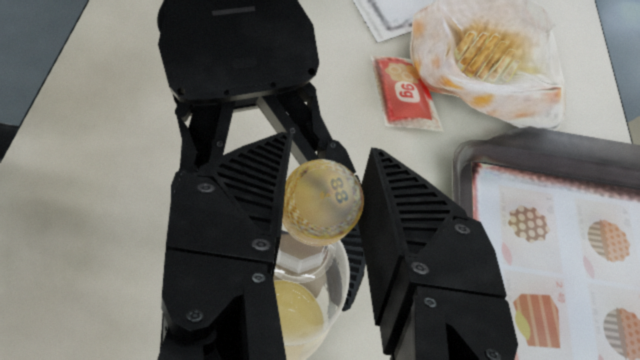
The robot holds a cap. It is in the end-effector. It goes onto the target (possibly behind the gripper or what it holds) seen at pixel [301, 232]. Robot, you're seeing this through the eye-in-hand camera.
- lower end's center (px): (317, 207)
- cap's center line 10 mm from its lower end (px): (321, 201)
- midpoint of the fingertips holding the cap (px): (325, 172)
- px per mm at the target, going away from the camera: 2.3
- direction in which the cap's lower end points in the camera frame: [-0.15, 0.28, 0.95]
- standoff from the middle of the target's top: 6 mm
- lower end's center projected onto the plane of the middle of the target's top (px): (316, 213)
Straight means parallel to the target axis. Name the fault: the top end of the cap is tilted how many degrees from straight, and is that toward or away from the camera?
11 degrees toward the camera
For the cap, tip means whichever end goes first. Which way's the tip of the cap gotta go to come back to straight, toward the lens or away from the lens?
Toward
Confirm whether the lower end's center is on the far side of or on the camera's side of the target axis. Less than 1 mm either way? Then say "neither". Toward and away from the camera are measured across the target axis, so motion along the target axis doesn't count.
far side
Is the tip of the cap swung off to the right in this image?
No.
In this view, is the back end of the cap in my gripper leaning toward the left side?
No
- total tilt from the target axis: 12 degrees
